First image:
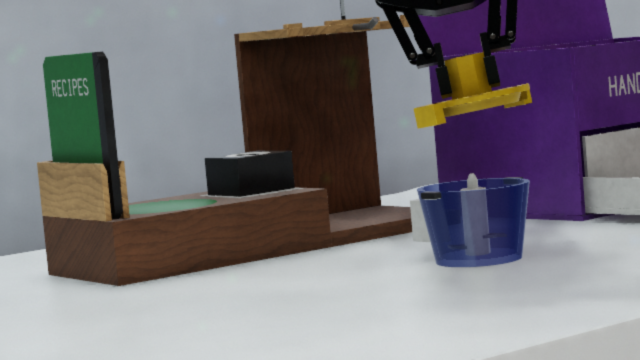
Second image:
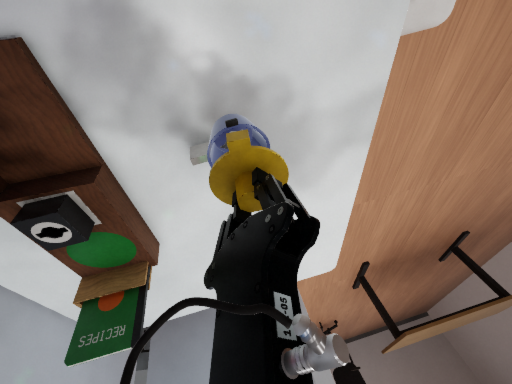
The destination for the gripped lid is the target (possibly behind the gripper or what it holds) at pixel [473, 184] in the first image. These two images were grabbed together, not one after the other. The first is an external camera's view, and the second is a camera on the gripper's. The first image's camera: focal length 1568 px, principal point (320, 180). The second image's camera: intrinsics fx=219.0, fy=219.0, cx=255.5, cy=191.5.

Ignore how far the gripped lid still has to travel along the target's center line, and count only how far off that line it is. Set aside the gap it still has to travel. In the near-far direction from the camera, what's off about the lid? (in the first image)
It's too far from the camera.
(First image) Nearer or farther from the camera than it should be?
farther
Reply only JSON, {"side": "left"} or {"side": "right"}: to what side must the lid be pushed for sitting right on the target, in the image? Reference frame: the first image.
{"side": "left"}
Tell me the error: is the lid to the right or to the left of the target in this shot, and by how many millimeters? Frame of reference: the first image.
To the right, 5.1 millimeters
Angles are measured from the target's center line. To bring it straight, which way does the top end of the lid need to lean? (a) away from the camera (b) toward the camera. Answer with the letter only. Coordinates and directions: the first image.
b
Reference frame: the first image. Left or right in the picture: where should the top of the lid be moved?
Right
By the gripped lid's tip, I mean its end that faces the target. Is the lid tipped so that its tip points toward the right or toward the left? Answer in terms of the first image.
Its tip points toward the right.
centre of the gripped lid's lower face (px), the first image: (476, 115)
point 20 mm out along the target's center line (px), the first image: (470, 151)
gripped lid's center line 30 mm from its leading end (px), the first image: (466, 66)
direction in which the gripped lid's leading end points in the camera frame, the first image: [0.21, 0.98, 0.04]
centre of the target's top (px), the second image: (239, 154)
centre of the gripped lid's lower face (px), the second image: (248, 172)
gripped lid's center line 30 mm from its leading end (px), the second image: (252, 196)
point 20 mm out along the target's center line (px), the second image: (243, 165)
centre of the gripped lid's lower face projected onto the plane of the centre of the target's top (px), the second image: (239, 149)
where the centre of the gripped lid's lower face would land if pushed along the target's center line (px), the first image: (481, 183)
